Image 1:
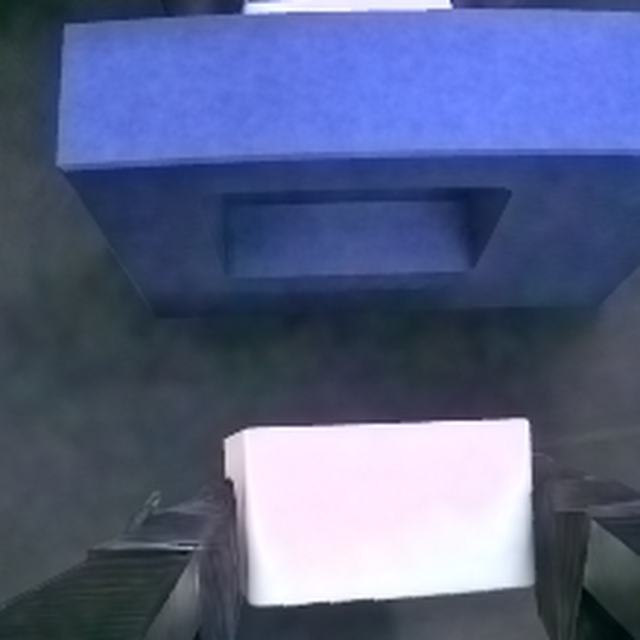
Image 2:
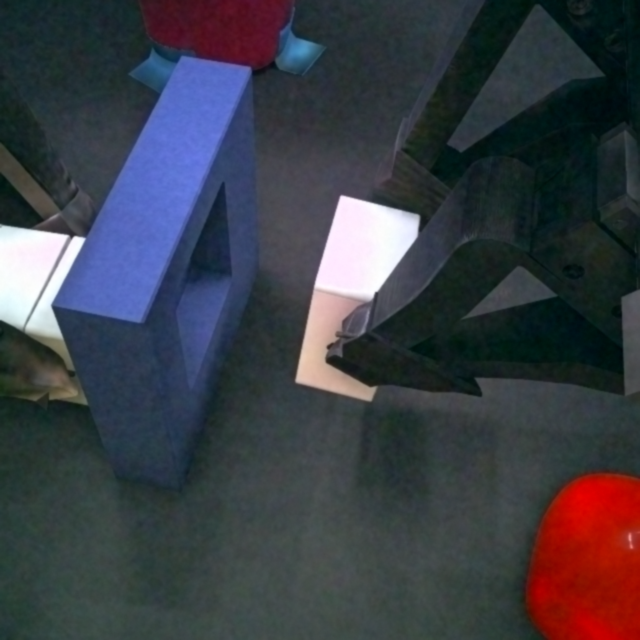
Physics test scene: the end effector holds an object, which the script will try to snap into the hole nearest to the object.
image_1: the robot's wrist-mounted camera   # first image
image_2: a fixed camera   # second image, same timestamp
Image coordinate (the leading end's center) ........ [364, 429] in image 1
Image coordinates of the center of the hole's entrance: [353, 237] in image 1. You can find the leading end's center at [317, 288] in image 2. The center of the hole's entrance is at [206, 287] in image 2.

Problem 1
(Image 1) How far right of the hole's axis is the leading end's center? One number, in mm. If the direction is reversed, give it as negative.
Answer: 0.4

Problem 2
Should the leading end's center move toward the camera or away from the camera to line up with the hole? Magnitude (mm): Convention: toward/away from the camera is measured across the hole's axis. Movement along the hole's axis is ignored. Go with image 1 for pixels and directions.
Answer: Away, 8.6 mm

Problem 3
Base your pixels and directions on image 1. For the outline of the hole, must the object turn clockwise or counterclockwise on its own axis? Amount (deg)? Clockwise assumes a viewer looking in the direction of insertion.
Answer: Counterclockwise, 8.4°

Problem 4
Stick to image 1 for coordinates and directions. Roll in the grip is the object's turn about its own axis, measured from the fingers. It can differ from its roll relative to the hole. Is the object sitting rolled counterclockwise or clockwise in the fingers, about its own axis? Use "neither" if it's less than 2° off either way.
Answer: Clockwise

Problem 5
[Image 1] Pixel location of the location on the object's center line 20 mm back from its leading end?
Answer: [370, 573]

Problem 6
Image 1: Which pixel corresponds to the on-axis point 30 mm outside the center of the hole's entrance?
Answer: [362, 433]

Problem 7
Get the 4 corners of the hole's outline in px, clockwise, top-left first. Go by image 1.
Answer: [198, 194], [516, 185], [472, 271], [225, 278]

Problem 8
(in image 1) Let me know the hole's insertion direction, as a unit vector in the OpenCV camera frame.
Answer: [-0.04, -0.98, 0.17]

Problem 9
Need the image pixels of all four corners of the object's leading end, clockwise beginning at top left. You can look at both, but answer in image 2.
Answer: [341, 189], [320, 292], [293, 387], [314, 283]

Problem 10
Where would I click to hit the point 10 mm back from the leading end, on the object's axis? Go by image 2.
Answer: [355, 297]

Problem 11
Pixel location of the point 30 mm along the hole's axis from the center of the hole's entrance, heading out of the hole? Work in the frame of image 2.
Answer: [314, 308]

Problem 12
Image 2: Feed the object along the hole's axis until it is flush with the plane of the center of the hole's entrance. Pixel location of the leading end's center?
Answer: [204, 267]

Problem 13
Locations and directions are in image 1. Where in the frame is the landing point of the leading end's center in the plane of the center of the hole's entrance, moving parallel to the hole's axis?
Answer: [355, 219]

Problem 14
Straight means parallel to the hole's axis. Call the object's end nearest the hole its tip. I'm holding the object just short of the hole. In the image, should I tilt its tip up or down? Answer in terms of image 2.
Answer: Down

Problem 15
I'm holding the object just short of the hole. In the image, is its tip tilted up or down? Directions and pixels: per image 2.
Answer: Up

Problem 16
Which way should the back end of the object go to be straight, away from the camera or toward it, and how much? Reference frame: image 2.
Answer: Toward the camera, 4.1 degrees.

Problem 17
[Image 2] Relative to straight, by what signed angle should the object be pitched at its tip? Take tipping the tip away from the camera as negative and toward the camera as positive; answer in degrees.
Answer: -4.1°
